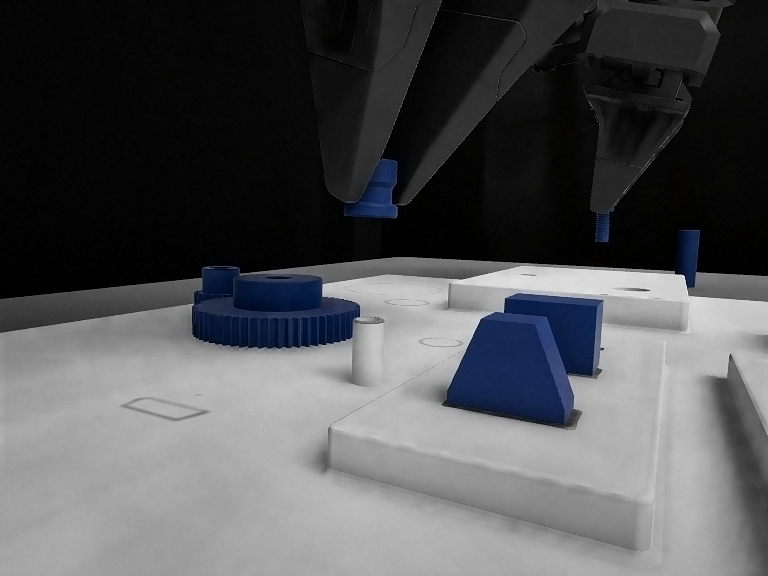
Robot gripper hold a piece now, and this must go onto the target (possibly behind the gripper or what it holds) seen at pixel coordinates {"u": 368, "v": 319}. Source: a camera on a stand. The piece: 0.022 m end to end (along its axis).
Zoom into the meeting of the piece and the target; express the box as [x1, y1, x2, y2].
[260, 180, 470, 390]
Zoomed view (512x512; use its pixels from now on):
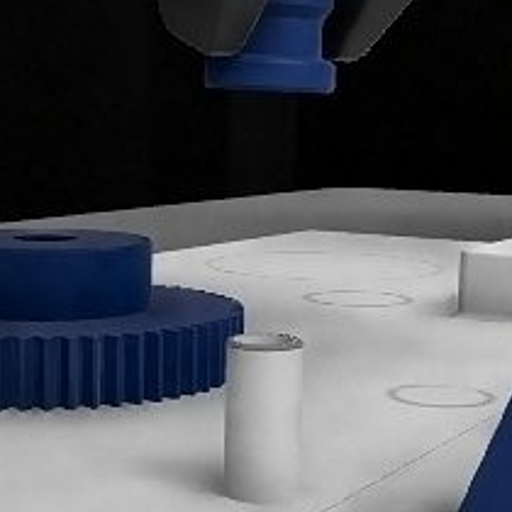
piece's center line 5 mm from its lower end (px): (270, 45)
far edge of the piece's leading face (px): (269, 90)
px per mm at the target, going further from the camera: 1.6
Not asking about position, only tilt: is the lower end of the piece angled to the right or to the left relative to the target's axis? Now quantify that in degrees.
left, 1 degree
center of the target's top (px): (265, 339)
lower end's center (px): (269, 90)
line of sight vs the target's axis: 80 degrees
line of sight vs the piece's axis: 90 degrees
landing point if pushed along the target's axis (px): (263, 326)
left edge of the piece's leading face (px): (203, 87)
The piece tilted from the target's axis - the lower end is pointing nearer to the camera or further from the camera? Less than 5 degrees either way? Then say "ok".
ok
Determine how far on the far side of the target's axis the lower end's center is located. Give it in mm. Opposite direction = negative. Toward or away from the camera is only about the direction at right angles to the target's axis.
8
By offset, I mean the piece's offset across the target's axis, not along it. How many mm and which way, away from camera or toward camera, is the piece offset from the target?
8 mm away from the camera.
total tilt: 1 degree
